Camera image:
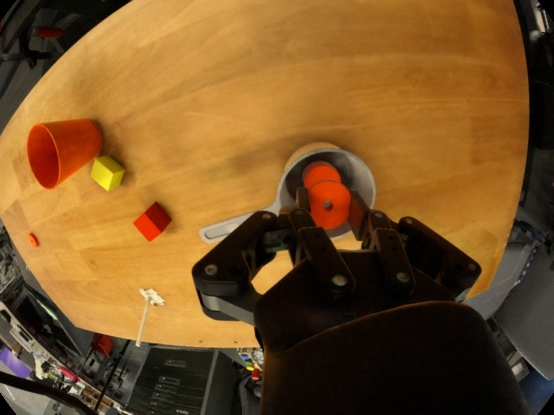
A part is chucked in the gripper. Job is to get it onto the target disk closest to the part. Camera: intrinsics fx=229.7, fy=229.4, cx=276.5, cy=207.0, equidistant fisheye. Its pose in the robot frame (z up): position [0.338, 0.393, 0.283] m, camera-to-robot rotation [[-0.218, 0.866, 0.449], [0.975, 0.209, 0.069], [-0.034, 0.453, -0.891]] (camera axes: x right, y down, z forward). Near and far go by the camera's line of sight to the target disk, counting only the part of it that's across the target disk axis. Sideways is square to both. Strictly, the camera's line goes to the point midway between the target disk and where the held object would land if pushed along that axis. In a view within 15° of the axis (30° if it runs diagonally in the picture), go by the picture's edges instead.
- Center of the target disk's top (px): (322, 183)
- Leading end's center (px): (326, 202)
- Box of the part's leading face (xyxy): [302, 178, 349, 224]
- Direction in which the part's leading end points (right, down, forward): [0.02, -0.28, 0.96]
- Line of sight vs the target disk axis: 23 degrees
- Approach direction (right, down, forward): [0.03, -0.45, 0.89]
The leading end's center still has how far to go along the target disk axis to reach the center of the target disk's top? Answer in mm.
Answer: Unclear from this far: about 47 to 71 mm. A closer look would settle it.
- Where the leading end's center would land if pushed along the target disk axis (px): (317, 178)
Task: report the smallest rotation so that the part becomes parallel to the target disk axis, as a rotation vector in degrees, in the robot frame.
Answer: [-2, 11, 0]
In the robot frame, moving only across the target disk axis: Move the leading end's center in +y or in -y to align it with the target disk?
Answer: +y
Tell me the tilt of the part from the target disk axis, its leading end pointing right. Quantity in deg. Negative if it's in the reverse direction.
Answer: -5
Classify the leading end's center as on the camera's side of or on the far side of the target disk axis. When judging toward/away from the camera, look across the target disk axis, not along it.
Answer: Camera's side
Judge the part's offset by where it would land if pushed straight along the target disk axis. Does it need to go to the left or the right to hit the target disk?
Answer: right
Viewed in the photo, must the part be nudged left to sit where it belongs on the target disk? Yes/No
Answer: No
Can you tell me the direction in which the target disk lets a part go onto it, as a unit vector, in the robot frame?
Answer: [0.00, 0.00, -1.00]
